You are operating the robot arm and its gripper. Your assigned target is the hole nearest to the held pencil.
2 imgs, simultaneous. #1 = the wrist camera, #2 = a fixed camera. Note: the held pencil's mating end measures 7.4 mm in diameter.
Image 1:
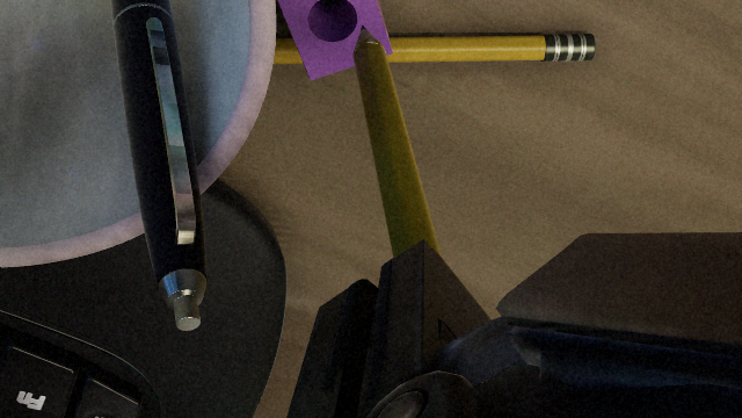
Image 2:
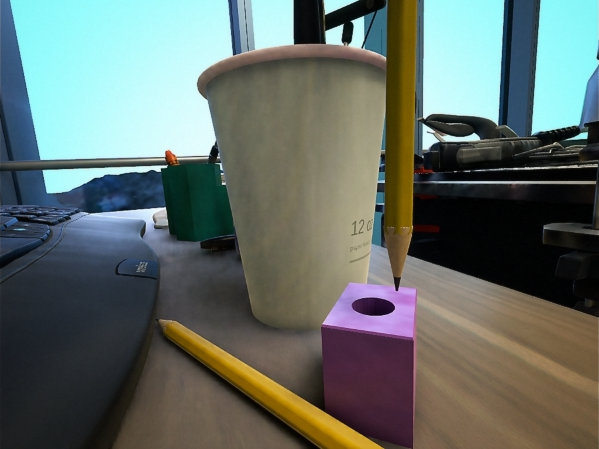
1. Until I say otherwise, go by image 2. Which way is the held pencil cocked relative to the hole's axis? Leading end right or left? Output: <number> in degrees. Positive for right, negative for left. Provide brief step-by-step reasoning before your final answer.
Leading end at (396, 290)
50 mm back along its center line: (400, 97)
If it were straight, that would be at (396, 94)
The difference has a component of 4.7 px right
At about 4.3 px/mm, that's 4.7 / 4.3 = 1.1 mm
Its back end leans asin(1.1 / 50) = 1° that way, so its leading end points left
Answer: -1

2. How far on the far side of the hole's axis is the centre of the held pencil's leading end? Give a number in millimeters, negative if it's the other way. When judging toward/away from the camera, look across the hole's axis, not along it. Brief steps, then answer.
Image 2: leading end at (396, 290), hole at (372, 306)
Image 1: leading end at (362, 26), hole at (332, 19)
Let g be the gap along the axis, d the offset away from image 2's camera, and s the offset to the right in image 2
s ≈ 6.4 mm
In image 2 it looks 4.2 mm out along the axis: 0.91 g + 0.42 d - 0.02 s = 4.2
In image 1 it looks 2.7 mm out along the axis: 0.45 g - 0.85 d - 0.26 s = 2.7
Solving: g = 5.7 mm, d = -2.1 mm
Answer: -2.1

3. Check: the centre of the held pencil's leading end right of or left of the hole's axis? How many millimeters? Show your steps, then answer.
Leading end at (396, 290), hole at (372, 306)
Gap along the axis ≈ 5.7 mm
Pushed straight in, it lands at (396, 310)
Its miss has a component of 24.0 px right
Scale that way ≈ 3.75 px/mm
Offset = 24.0 / 3.75 = 6.4 mm
Answer: right, 6.4 mm

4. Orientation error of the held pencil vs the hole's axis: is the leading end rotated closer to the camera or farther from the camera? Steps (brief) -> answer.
Leading end at (396, 290)
50 mm back along its center line: (400, 97)
If it were straight, that would be at (396, 94)
The difference has a component of 3.5 px farther from the camera
At about 0.98 px/mm, that's 3.5 / 0.98 = 3.6 mm
Its back end leans asin(3.6 / 50) = 4° that way, so its leading end points closer to the camera
Answer: closer
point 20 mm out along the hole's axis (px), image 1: (339, 60)
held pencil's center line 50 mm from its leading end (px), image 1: (387, 130)
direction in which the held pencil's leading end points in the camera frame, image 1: [-0.10, -0.57, 0.82]
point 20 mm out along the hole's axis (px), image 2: (371, 237)
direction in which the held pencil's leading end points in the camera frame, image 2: [0.02, 0.99, 0.10]
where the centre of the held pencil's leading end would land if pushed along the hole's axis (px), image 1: (360, 15)
